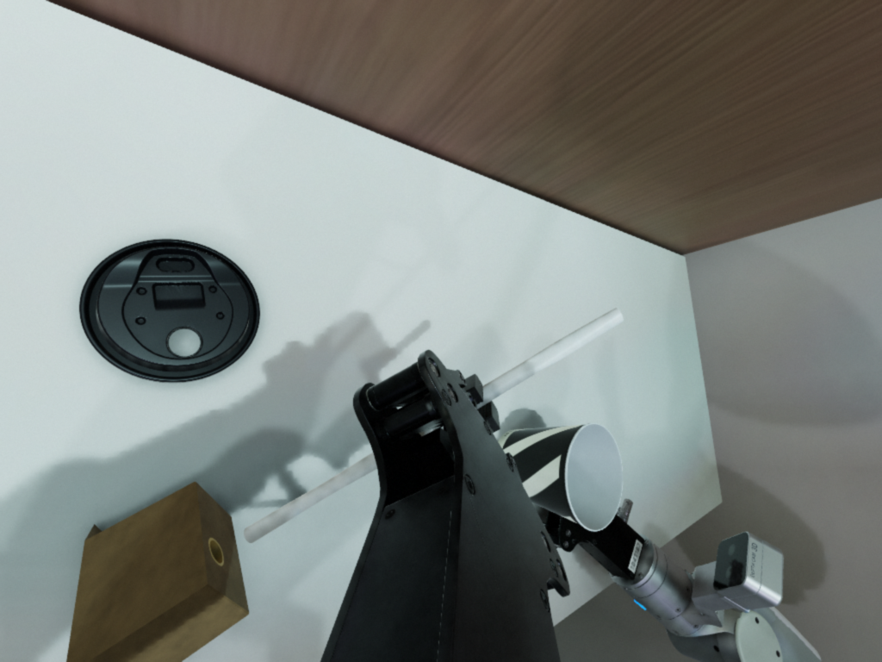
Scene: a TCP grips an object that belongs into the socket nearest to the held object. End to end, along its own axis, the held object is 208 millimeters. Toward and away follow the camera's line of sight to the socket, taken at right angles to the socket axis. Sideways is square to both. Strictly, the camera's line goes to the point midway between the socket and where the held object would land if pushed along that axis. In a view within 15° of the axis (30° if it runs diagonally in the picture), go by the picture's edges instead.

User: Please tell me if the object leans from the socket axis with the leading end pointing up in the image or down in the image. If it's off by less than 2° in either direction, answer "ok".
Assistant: ok

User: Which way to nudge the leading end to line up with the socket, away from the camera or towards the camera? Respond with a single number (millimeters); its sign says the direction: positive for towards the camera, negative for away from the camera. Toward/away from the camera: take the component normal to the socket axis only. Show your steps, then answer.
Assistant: Leading end at [249, 535], socket at [216, 551]
Gap along the axis ≈ 14.9 mm
Pushed straight in, it lands at [217, 555]
Its miss has a component of 0.7 px towards the camera
Scale that way ≈ 0.82 px/mm
Offset = 0.7 / 0.82 = 0.9 mm
Final answer: -0.9

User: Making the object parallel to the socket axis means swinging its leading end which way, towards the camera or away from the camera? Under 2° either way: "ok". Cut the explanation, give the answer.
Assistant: Towards
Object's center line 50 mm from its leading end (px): [337, 482]
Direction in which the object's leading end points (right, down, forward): [-0.86, 0.52, 0.02]
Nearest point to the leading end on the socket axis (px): [248, 531]
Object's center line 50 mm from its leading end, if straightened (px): [344, 476]
